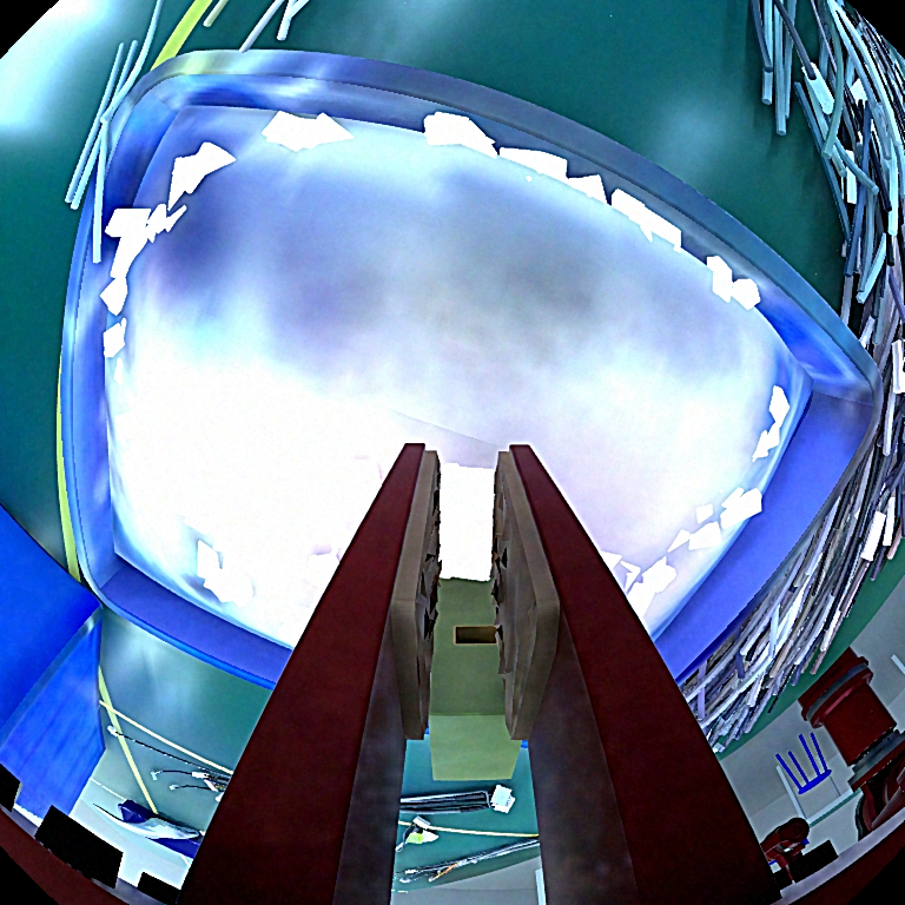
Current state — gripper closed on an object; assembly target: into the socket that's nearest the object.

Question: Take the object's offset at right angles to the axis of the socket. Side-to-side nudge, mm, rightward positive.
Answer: 2.9 mm

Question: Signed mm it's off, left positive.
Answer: 2.9 mm

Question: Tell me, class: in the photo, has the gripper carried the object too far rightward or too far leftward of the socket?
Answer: It has carried it too far leftward.

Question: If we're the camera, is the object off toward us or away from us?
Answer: toward us

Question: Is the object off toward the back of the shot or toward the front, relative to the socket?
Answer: Toward the front

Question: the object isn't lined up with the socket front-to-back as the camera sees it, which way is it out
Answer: forward, toward the camera

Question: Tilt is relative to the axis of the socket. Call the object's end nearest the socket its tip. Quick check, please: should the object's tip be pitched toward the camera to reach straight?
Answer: No

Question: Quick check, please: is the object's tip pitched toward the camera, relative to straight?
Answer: Yes

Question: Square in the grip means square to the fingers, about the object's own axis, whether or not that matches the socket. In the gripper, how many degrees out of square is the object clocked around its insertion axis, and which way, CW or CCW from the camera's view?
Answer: 16° CW

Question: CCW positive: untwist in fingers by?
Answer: +16°

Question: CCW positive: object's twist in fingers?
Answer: -16°

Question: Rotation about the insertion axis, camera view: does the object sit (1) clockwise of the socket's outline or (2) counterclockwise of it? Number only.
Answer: 1

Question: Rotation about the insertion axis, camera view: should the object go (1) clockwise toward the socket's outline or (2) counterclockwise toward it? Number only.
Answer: 2
